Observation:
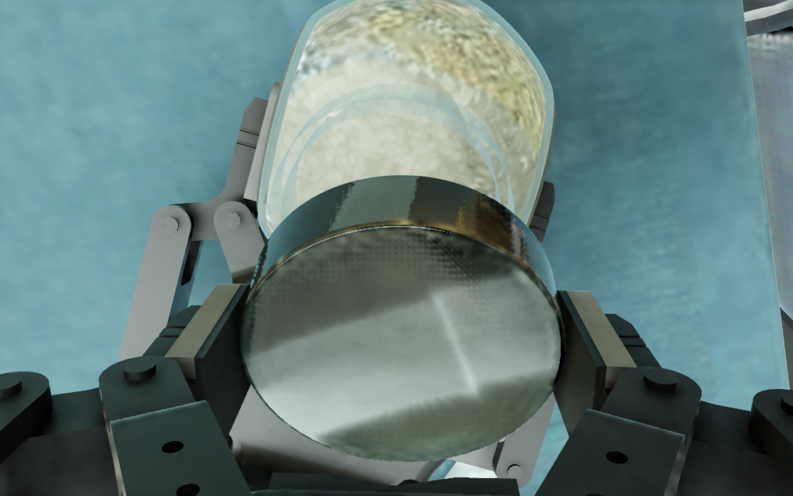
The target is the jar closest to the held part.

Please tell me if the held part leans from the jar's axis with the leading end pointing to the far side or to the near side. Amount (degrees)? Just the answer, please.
11° to the near side
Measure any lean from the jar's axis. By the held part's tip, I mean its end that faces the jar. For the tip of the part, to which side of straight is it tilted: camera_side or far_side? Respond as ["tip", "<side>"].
["tip", "camera_side"]
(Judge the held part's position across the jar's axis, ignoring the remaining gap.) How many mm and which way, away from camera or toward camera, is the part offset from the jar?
8.7 mm away from the camera.
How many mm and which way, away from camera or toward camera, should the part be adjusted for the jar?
8.7 mm toward the camera.
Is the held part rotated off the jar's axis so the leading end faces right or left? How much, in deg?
2° left
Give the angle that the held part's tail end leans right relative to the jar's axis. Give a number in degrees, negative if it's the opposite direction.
2
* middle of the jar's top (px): [390, 222]
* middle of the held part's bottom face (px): [403, 303]
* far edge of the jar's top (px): [379, 328]
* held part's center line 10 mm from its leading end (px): [402, 334]
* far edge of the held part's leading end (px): [390, 405]
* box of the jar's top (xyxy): [268, 99, 515, 328]
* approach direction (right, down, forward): [0.05, -0.42, 0.91]
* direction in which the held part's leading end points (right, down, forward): [0.03, -0.58, 0.81]
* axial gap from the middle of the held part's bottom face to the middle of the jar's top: 24.2 mm
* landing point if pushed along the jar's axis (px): [407, 256]
